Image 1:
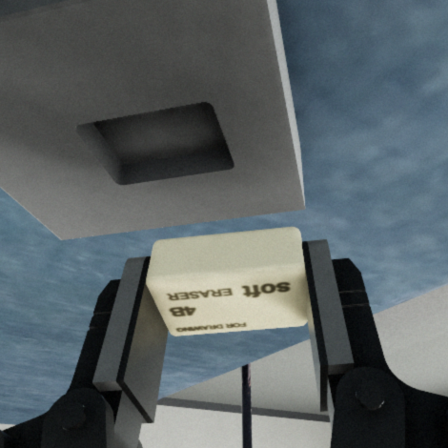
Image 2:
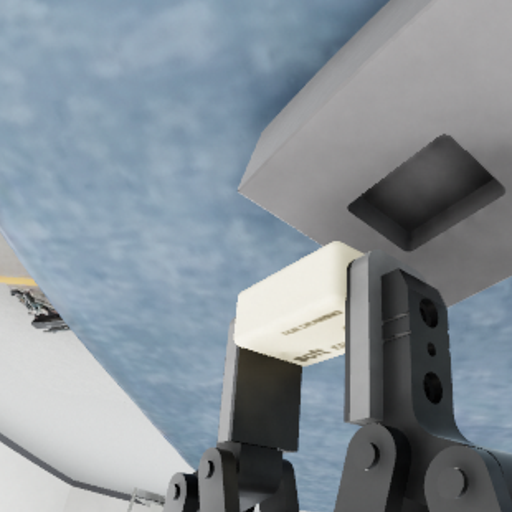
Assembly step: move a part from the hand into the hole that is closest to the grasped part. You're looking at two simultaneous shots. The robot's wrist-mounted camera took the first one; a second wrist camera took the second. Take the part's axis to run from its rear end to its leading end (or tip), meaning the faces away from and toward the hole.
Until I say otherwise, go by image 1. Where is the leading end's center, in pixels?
(232, 262)

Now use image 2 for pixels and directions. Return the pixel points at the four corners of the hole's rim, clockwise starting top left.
(344, 208), (445, 131), (509, 191), (407, 253)

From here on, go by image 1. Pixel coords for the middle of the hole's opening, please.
(158, 148)

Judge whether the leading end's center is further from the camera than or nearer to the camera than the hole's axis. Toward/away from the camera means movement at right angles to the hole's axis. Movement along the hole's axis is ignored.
further

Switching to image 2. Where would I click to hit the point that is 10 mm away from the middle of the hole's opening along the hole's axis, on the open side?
(423, 223)

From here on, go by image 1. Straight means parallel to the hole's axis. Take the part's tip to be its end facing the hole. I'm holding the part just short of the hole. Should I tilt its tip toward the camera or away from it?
Toward the camera.

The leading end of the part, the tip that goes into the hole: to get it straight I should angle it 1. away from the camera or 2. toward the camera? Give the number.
2

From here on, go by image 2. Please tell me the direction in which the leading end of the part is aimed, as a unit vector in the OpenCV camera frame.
[0.04, -0.91, 0.40]

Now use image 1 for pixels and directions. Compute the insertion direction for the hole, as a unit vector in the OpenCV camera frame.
[0.00, -0.85, 0.52]

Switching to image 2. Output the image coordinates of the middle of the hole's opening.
(424, 199)

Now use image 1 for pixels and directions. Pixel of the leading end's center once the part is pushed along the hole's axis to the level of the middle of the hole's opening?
(235, 176)

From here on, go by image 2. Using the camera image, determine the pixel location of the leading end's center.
(319, 283)

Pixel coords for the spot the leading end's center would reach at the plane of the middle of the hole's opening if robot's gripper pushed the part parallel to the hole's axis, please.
(337, 199)

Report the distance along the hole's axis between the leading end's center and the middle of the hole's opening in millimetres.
32.4 mm

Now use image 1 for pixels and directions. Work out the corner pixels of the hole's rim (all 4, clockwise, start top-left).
(71, 126), (210, 100), (235, 168), (118, 186)

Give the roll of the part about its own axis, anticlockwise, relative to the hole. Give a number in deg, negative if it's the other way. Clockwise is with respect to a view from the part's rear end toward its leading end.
-5

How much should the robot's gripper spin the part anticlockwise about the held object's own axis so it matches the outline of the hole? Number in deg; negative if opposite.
5

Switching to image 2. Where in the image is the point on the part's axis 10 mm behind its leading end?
(318, 318)

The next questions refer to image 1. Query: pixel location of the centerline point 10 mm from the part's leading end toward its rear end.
(231, 289)

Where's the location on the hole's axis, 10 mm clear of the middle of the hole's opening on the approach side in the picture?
(154, 173)

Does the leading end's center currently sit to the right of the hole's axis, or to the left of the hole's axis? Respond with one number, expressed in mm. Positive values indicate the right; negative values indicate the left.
24.6

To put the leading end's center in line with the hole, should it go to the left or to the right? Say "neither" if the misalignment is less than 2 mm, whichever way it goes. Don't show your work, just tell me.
left

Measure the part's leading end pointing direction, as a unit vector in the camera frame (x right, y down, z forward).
[-0.01, -0.71, 0.70]

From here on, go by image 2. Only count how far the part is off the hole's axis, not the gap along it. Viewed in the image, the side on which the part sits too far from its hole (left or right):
Left

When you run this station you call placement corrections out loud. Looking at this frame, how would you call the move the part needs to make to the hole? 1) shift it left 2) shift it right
2

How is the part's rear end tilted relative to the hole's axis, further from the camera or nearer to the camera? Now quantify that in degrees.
11 degrees further

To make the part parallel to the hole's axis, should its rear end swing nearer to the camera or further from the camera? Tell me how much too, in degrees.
11 degrees nearer
